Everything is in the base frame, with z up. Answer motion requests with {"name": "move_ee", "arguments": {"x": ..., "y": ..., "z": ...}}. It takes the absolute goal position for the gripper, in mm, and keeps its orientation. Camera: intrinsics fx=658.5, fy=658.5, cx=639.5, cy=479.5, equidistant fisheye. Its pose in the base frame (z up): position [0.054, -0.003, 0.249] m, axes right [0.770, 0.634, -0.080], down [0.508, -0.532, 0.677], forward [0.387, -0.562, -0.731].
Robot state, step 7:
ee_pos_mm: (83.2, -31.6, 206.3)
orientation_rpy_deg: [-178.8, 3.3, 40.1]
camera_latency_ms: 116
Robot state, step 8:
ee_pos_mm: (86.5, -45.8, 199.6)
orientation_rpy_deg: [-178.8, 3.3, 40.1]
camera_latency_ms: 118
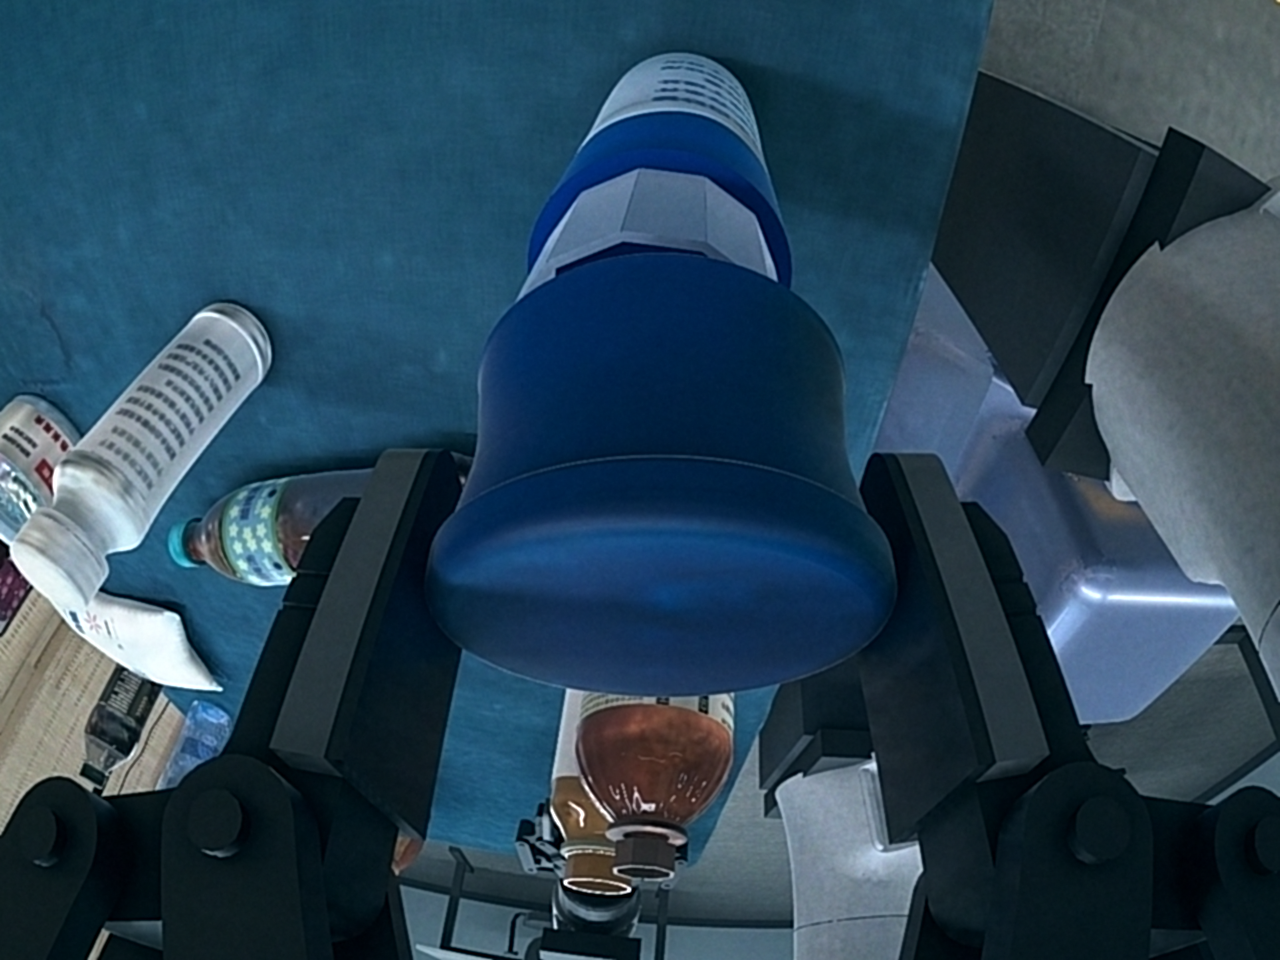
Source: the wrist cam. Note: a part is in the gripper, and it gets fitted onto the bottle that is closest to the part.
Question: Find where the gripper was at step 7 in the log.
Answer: (83.2, -31.6, 206.3)
